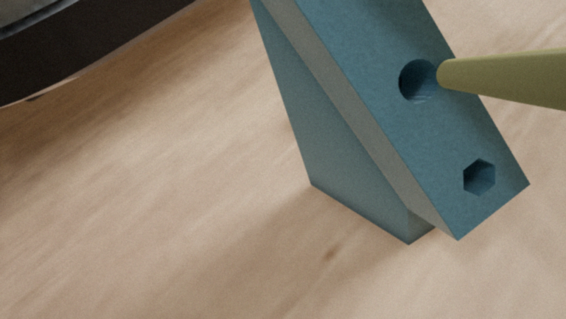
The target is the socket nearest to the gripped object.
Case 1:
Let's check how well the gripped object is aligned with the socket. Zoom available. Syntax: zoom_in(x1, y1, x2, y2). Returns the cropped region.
zoom_in(326, 0, 566, 240)
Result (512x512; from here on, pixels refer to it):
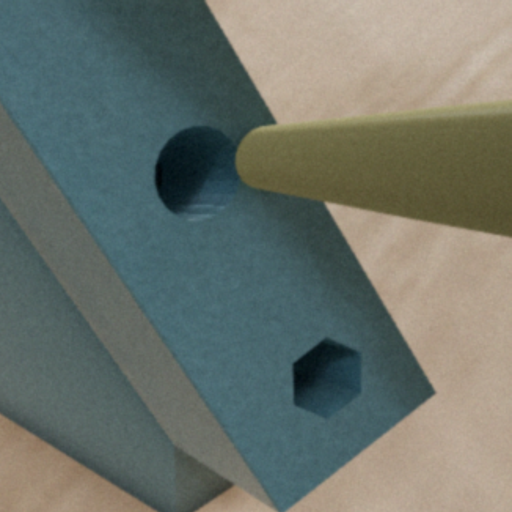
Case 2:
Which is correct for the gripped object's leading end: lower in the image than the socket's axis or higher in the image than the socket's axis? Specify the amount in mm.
higher, 1.6 mm
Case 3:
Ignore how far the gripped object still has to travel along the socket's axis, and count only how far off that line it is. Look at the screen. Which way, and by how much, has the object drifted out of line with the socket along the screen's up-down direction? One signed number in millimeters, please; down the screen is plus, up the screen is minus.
-1.6 mm
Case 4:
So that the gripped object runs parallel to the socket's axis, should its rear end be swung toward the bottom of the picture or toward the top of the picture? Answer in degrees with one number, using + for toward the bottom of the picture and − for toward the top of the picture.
-4
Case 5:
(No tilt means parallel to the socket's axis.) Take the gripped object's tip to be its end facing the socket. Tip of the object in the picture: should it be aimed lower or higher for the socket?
lower
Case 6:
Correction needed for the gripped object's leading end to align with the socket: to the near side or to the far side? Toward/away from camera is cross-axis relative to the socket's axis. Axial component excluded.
near side
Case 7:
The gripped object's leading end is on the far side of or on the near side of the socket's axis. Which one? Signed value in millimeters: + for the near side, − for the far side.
-9.6
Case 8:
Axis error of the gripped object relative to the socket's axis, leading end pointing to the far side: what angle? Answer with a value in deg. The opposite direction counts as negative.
0
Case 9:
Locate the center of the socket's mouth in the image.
(198, 173)
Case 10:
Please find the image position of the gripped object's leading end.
(263, 157)
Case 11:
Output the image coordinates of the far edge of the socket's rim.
(241, 170)
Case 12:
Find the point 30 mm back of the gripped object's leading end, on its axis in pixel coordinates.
(431, 164)
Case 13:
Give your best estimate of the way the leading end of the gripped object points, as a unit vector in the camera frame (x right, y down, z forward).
[-0.16, -0.25, 0.96]
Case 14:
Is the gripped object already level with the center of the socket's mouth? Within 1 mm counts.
yes
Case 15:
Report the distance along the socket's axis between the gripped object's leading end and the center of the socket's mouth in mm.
0.4 mm
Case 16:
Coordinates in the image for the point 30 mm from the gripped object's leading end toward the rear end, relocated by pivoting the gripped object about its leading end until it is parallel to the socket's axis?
(430, 144)
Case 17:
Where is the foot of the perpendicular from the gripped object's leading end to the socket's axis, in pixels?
(199, 173)
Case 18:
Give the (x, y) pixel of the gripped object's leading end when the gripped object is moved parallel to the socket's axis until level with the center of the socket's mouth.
(262, 157)
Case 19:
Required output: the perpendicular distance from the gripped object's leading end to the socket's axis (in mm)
9.7 mm
